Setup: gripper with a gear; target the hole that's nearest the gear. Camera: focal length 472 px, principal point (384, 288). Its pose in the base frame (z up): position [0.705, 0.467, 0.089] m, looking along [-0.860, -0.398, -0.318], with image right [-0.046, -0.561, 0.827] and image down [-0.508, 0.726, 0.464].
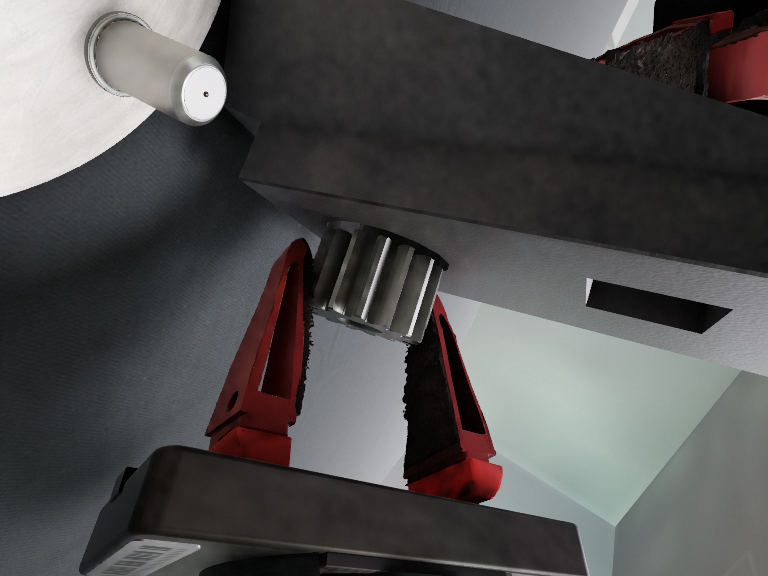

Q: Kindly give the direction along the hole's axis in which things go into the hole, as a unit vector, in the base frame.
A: [0.34, -0.92, -0.21]

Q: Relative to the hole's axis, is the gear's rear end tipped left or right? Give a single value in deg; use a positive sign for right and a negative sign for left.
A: 1

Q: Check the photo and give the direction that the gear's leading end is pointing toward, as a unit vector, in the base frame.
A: [0.29, -0.92, -0.24]

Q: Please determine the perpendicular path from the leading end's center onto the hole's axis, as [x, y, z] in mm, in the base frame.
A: [1.8, 0.4, 1.2]

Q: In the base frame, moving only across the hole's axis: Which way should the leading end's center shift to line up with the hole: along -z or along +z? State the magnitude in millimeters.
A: +z, 1.2 mm

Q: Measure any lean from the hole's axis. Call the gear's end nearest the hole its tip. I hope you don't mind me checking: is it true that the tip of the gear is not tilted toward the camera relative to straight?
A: Yes
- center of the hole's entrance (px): (387, 248)
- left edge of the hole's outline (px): (326, 226)
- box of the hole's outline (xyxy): [326, 220, 448, 272]
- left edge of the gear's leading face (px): (323, 234)
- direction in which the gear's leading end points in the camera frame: [0.30, -0.93, 0.19]
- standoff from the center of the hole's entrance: 2.1 mm
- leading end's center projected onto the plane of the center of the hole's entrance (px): (385, 248)
